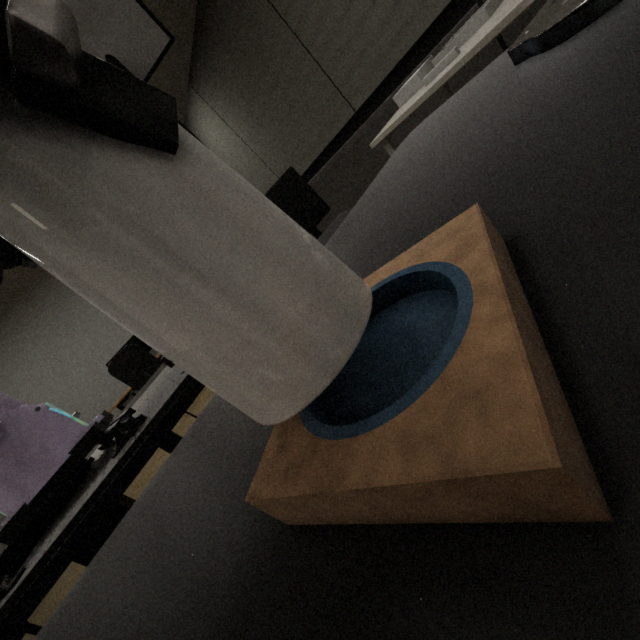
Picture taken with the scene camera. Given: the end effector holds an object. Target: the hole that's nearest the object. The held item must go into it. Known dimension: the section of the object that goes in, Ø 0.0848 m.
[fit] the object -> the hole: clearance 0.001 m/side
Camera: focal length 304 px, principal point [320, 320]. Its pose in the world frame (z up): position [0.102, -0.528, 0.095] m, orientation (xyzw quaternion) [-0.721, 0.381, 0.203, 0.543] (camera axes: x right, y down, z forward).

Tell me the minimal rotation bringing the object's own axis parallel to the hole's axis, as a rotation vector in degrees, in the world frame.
[0, 2, 0]
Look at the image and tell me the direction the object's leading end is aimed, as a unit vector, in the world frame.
[0.03, 0.00, -1.00]
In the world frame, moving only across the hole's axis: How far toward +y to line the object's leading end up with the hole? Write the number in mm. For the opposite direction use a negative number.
-18.2
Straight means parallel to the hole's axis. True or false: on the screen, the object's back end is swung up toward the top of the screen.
False
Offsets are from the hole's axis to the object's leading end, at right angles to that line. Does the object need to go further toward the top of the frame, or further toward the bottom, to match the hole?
Further toward the top
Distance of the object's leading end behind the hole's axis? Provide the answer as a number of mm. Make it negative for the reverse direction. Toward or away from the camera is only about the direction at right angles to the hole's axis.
15.9
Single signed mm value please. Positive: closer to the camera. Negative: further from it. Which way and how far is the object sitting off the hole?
-15.9
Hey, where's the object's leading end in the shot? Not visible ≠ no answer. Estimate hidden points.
[308, 347]
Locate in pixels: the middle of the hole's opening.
[369, 340]
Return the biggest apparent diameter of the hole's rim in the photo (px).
193
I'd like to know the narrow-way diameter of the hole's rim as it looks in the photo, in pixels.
97
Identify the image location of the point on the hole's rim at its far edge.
[340, 321]
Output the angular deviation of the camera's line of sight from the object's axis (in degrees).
69
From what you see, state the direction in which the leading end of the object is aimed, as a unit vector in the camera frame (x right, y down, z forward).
[0.72, 0.60, 0.33]
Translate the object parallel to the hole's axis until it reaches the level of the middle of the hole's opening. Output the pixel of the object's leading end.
[329, 364]
